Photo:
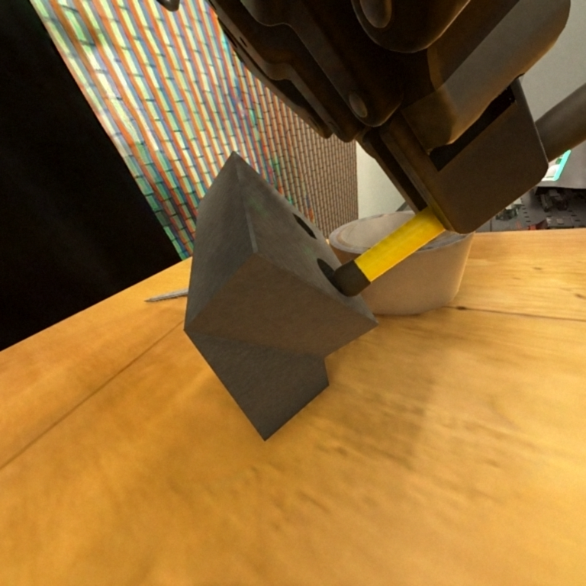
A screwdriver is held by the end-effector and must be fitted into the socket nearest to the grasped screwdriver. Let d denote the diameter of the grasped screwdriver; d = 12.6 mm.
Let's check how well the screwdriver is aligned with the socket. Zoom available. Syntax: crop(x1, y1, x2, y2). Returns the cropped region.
crop(290, 170, 470, 350)
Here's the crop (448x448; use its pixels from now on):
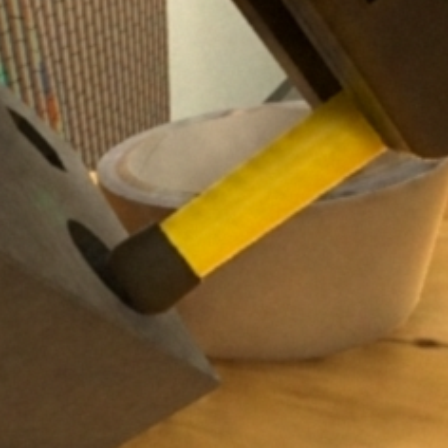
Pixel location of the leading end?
(128, 287)
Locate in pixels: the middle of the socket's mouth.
(107, 265)
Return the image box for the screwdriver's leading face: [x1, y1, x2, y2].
[104, 255, 153, 320]
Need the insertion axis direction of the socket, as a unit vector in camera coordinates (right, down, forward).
[-0.69, 0.59, 0.41]
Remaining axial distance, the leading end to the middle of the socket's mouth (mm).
1 mm
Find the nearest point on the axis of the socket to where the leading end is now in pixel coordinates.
(110, 263)
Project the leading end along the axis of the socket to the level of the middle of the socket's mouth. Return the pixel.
(125, 289)
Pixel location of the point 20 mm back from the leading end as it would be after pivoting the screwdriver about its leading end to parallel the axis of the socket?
(248, 196)
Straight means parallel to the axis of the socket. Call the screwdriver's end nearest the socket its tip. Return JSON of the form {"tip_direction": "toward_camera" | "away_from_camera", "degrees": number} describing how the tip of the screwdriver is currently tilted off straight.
{"tip_direction": "toward_camera", "degrees": 4.5}
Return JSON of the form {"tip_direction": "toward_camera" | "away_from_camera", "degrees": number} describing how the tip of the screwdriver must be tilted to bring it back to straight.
{"tip_direction": "away_from_camera", "degrees": 4.5}
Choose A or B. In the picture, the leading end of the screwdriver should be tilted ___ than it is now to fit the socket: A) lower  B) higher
A
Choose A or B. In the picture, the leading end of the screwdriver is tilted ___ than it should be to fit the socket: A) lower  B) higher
B
